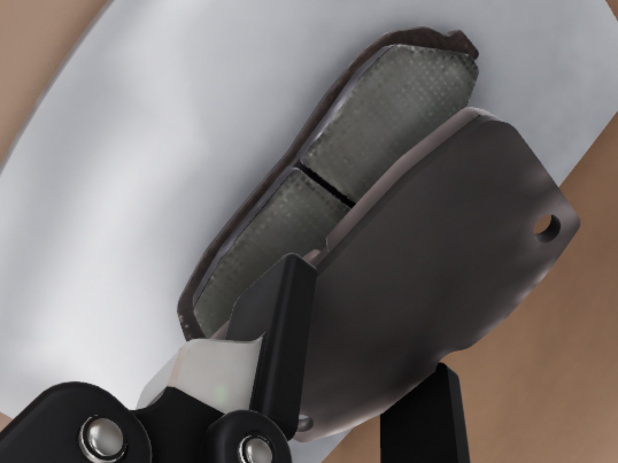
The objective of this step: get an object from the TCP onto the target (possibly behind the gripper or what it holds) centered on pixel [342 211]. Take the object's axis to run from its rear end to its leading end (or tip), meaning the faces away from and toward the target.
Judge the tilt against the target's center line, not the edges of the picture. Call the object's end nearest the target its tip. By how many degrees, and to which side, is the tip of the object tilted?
11° to the right
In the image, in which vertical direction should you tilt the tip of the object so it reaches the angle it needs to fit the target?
Down
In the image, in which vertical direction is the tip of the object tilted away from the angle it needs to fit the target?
Up
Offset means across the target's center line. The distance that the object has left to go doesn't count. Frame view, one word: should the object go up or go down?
up
